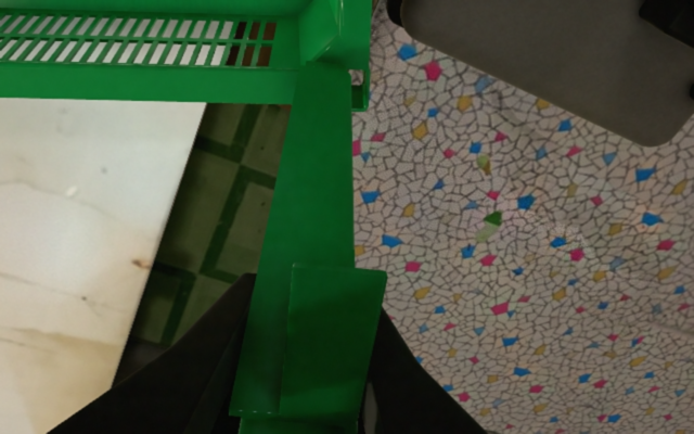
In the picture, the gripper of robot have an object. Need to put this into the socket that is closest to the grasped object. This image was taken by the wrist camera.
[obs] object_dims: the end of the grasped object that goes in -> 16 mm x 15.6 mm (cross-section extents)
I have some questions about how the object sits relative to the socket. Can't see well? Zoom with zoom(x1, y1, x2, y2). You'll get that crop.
zoom(230, 30, 380, 180)
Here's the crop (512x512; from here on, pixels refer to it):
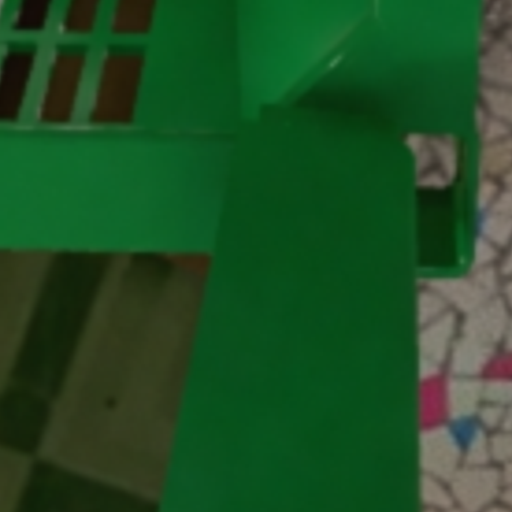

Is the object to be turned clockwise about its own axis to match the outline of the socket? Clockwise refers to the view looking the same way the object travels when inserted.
No

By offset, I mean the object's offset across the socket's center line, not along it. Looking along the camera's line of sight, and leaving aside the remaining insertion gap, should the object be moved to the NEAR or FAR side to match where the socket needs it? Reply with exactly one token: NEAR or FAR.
FAR

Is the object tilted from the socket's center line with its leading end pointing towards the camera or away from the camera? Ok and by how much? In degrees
1° away

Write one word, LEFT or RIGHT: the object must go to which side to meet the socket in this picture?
RIGHT

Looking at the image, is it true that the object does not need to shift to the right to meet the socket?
No
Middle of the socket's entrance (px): (395, 201)
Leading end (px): (324, 177)
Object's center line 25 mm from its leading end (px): (316, 263)
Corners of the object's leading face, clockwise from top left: (261, 101), (400, 118), (384, 249), (249, 234)
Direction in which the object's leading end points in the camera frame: [0.00, -0.55, 0.83]
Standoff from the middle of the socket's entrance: 2.4 mm
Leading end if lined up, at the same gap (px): (395, 209)
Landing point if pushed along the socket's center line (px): (324, 169)
